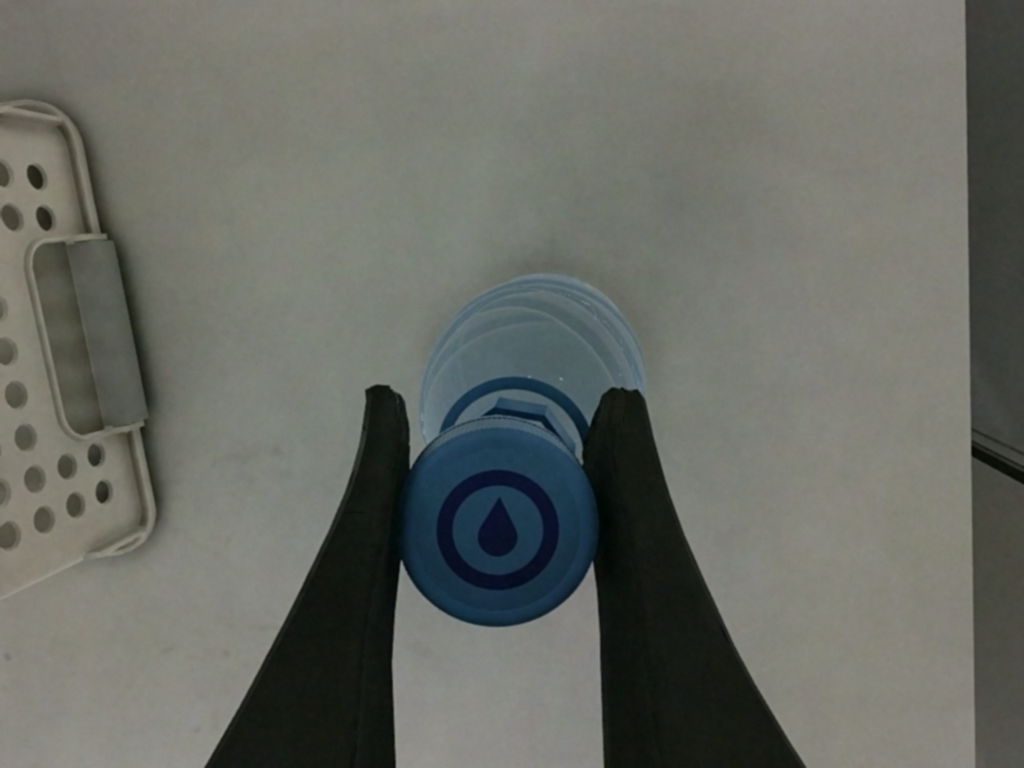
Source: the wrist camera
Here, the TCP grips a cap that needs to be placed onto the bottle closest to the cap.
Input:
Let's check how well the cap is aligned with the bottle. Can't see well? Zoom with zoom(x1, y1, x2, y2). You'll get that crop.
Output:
zoom(360, 370, 680, 690)
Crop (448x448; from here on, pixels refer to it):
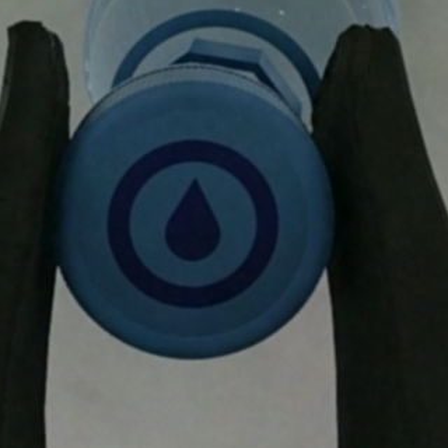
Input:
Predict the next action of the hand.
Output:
Tilt the cap's rear end 4.8 deg left and 7.2 deg away from the camera, pivoting on its leading end. Then slide it straight on.
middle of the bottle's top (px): (209, 140)
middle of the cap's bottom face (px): (191, 195)
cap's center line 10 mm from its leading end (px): (192, 216)
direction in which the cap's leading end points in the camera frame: [-0.03, -0.08, 1.00]
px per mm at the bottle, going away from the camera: 7.0
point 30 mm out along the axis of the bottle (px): (185, 214)
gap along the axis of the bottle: 22.7 mm
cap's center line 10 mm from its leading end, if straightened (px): (181, 225)
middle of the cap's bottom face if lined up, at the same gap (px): (192, 193)
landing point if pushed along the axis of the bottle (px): (209, 142)
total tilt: 8.7 deg
